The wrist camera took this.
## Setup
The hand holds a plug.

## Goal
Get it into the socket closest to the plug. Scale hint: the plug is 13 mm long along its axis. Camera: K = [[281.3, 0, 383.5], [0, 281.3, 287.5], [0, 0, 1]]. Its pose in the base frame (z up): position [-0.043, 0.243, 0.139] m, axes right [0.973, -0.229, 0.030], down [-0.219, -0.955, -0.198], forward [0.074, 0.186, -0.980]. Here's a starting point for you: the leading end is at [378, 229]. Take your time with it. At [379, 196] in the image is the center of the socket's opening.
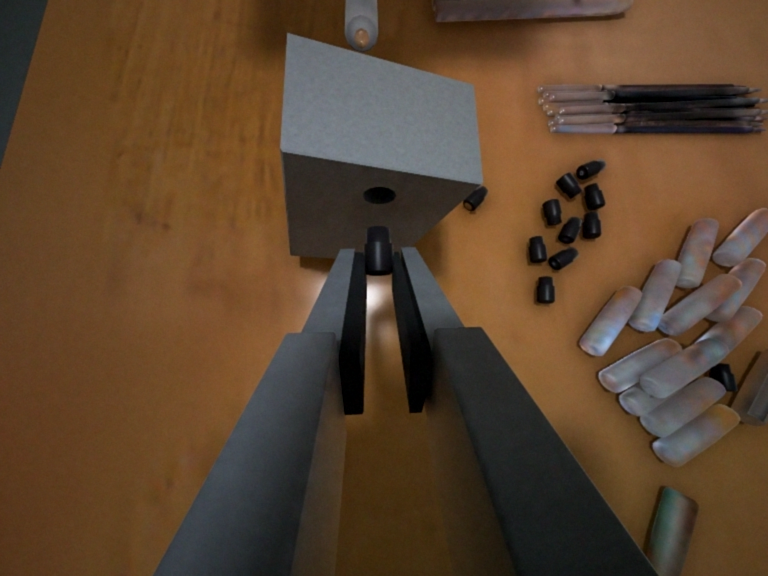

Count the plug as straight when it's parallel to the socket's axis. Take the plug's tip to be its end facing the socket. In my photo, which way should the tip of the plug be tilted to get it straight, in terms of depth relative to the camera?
Away from the camera
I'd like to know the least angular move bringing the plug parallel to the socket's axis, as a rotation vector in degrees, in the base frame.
[-6, 1, 0]
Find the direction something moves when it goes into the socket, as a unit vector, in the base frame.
[0.21, 0.98, 0.00]
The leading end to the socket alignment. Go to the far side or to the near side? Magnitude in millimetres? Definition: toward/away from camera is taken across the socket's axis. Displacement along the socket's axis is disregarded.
Near side, 0.5 mm
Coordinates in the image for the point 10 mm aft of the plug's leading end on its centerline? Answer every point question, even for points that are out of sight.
[378, 265]
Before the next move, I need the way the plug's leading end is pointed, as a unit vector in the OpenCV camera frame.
[-0.02, -1.00, 0.09]
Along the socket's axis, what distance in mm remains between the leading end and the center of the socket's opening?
9.8 mm
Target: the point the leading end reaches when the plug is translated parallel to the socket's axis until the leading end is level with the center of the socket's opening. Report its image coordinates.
[377, 196]
